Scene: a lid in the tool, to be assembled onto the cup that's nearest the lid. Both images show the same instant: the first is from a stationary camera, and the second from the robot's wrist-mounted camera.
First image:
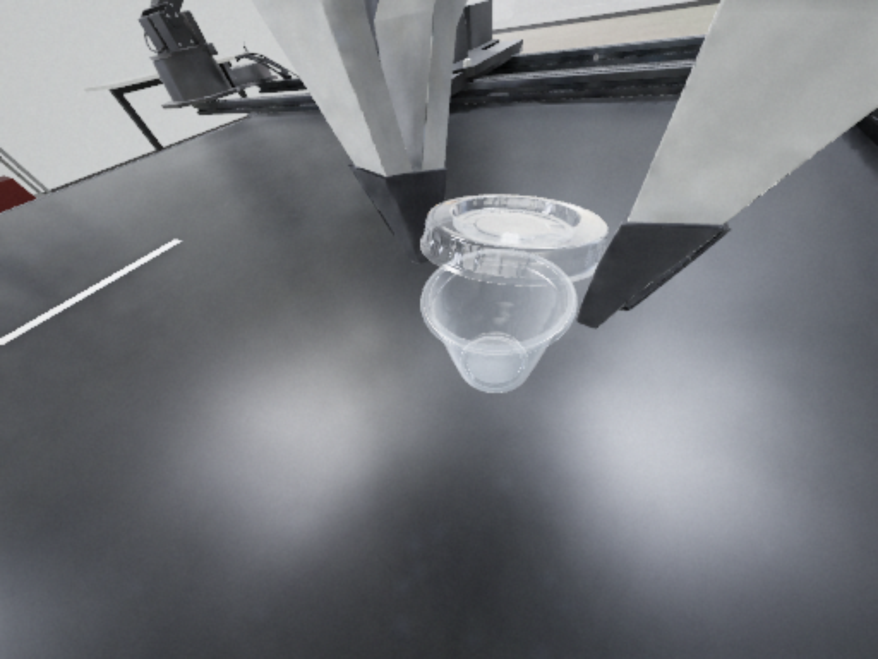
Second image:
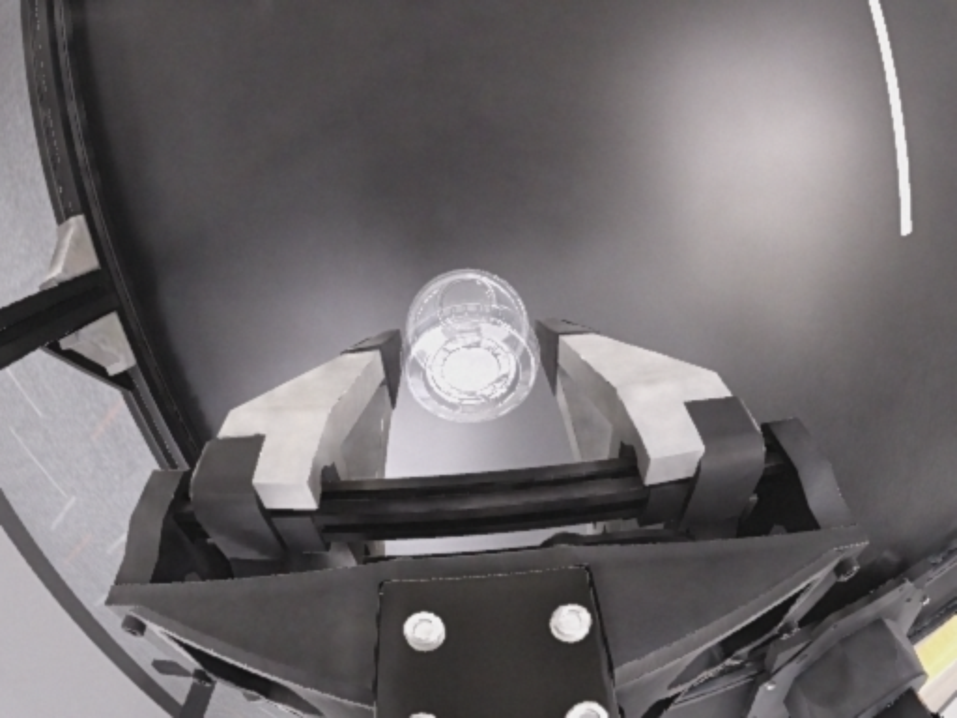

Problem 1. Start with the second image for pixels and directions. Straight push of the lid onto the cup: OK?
No. Swing the lid's tail end 14 deg toward the camera, pivoting on its leading end. Shift the lid 0.001 m left and 0.007 m toward the camera. Then slide it straight on.
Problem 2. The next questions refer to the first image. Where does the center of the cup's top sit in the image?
(495, 291)
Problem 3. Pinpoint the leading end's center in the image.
(508, 243)
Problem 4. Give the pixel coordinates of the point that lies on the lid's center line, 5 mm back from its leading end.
(511, 224)
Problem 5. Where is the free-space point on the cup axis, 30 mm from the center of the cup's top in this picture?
(497, 182)
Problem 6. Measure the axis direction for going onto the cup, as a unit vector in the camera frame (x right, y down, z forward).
[0.13, 0.65, 0.75]
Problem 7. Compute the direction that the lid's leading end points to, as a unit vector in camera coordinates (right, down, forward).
[-0.01, 0.79, 0.62]
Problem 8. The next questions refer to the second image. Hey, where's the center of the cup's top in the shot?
(467, 330)
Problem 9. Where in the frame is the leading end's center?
(470, 361)
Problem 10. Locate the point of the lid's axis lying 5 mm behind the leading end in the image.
(471, 370)
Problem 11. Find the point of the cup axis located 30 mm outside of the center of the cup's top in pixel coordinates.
(468, 362)
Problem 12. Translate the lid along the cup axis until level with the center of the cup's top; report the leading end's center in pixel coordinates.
(469, 349)
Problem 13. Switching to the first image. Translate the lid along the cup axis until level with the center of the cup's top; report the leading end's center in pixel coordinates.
(506, 277)
